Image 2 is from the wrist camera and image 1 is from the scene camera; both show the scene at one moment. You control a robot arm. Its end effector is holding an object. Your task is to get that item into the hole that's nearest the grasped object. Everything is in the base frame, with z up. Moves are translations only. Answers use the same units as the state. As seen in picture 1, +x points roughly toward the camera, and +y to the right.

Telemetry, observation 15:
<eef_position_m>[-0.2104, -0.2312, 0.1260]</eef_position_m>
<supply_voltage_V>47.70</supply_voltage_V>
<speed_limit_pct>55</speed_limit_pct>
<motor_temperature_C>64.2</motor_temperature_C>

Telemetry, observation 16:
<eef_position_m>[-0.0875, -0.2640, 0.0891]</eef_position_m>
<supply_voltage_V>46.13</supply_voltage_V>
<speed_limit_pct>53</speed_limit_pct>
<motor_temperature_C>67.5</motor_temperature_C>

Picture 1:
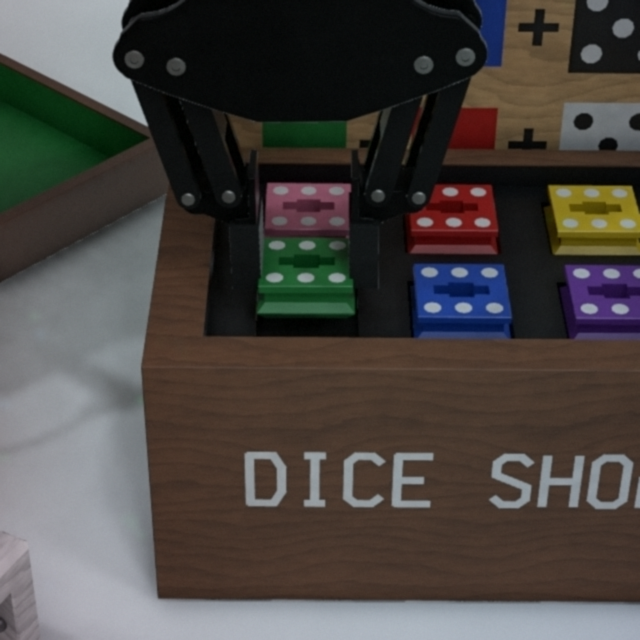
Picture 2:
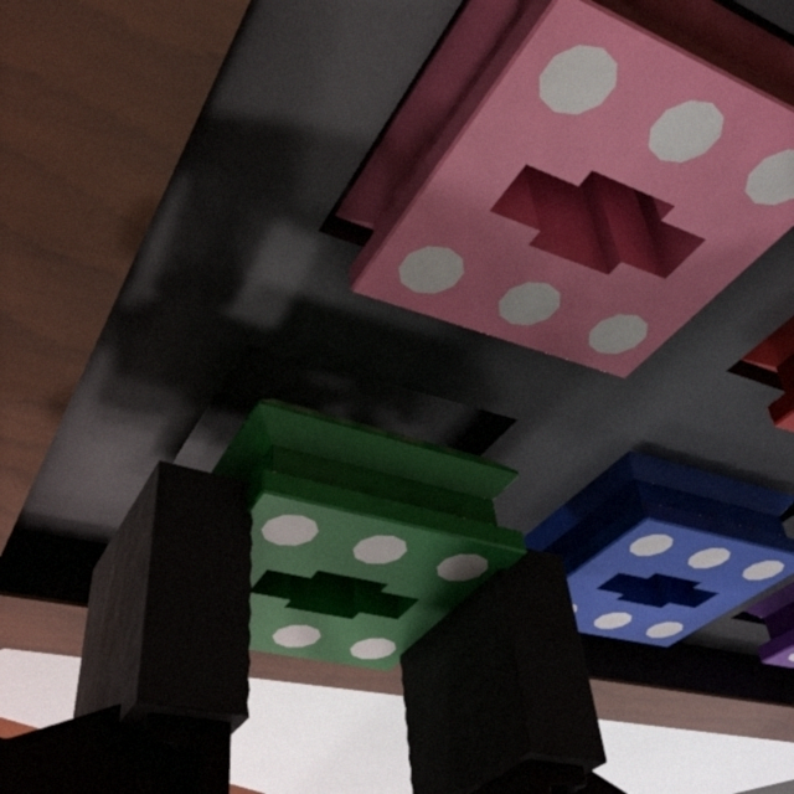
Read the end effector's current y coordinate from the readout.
-0.2640
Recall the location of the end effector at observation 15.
[-0.2104, -0.2312, 0.1260]
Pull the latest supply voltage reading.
46.13 V
